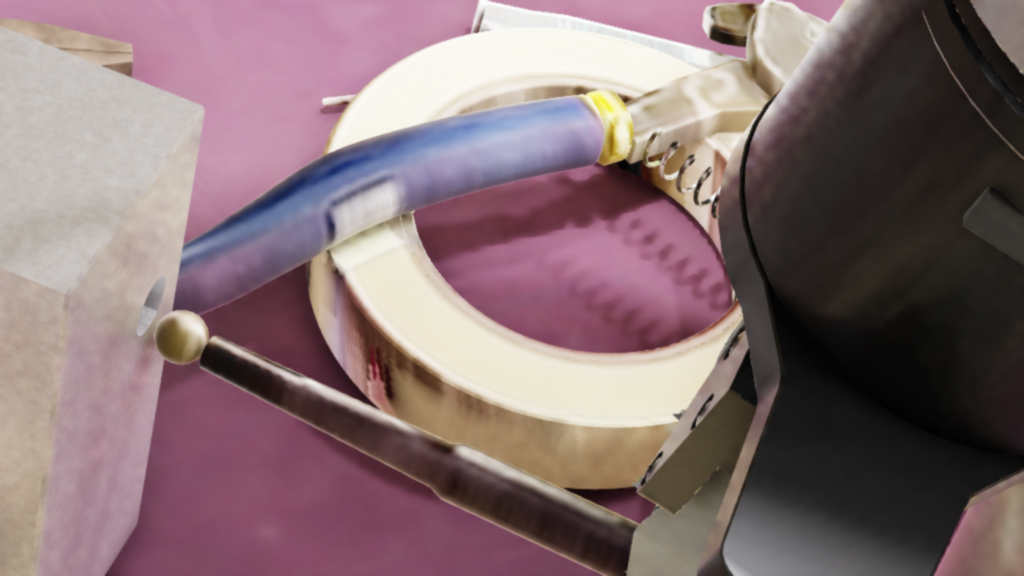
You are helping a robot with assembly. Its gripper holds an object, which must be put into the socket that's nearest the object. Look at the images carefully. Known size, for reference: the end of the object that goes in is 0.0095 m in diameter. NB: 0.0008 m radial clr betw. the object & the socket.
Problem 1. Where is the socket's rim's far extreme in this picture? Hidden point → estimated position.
(158, 308)
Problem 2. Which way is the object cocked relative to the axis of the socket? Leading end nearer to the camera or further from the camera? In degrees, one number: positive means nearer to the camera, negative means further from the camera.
-1
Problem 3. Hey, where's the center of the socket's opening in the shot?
(151, 305)
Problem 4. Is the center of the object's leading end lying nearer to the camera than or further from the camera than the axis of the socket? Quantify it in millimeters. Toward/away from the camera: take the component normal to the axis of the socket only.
further, 9.7 mm
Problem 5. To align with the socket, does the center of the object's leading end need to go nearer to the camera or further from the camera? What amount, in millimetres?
nearer, 9.7 mm
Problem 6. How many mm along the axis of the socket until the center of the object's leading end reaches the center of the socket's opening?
0.1 mm
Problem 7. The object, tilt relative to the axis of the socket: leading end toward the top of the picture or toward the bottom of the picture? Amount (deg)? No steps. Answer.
up, 3 degrees
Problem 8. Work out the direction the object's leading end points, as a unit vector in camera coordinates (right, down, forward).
[-0.90, -0.42, 0.13]
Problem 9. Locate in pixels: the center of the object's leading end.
(157, 325)
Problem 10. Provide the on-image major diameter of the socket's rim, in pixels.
65 px
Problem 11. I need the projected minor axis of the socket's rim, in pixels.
15 px
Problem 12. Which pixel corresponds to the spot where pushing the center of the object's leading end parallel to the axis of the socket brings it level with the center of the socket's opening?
(157, 325)
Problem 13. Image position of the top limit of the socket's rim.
(164, 275)
